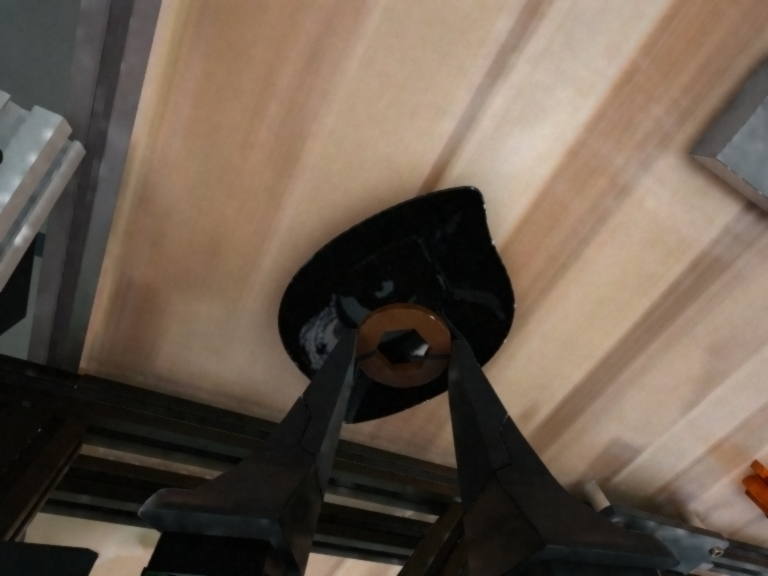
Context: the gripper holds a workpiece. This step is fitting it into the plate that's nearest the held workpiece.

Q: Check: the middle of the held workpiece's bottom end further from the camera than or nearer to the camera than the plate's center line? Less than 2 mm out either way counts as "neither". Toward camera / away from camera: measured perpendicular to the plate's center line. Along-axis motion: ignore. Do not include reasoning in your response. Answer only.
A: Further
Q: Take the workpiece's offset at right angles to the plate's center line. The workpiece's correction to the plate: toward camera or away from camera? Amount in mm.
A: Toward camera, 6.8 mm.
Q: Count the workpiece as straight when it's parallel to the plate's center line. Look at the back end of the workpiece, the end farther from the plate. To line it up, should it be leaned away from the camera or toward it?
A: Away
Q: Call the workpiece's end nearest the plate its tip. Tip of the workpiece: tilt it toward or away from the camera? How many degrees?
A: Toward, 2.5°
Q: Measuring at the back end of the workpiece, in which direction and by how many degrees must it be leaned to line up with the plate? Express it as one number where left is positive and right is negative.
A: -9.0°
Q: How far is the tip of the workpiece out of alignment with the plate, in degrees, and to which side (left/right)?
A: 9.0 degrees, right
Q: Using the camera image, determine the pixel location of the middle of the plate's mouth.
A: (400,323)
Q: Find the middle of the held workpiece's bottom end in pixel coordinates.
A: (402,343)
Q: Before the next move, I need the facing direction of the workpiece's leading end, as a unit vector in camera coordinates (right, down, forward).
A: [0.05, -0.47, 0.88]
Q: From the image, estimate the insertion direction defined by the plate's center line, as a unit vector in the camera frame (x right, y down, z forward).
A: [-0.11, -0.47, 0.87]
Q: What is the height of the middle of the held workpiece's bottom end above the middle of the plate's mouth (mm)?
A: 3.4 mm
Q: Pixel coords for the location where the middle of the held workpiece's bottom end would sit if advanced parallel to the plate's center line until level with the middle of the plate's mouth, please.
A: (401,338)
